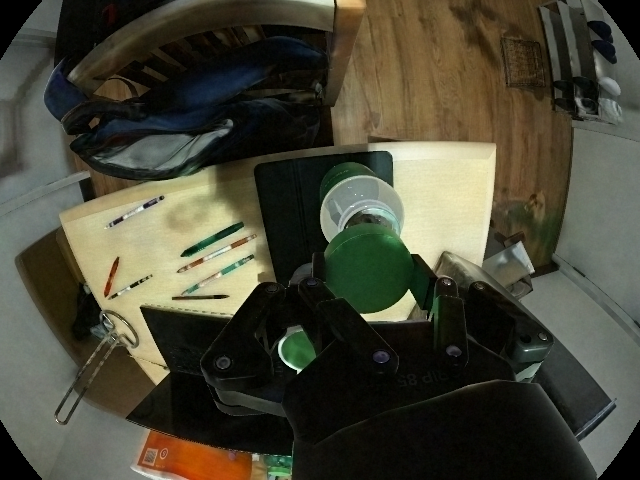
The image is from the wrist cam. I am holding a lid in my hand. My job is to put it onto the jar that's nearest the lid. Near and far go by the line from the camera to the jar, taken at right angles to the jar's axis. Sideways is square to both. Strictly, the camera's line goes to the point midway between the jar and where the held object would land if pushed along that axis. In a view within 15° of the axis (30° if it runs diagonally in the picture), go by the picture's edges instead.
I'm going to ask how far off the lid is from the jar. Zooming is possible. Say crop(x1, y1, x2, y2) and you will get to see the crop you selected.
crop(300, 190, 430, 320)
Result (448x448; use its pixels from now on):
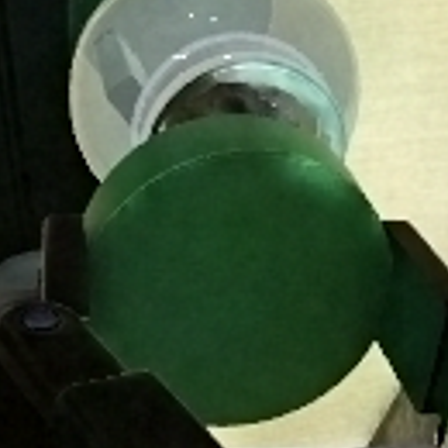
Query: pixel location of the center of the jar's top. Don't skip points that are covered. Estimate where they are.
(248, 160)
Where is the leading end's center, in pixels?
(226, 256)
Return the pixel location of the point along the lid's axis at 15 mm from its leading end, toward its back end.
(238, 293)
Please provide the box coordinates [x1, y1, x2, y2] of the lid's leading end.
[76, 113, 369, 379]
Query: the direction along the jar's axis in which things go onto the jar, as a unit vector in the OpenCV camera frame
[-0.01, -0.42, 0.91]
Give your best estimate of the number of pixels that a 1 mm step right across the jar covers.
4.3
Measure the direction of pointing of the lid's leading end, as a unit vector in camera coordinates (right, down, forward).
[0.01, -0.37, 0.93]
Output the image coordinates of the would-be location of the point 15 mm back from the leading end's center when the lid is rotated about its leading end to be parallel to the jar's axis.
(239, 297)
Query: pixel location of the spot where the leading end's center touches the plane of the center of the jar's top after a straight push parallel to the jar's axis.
(201, 185)
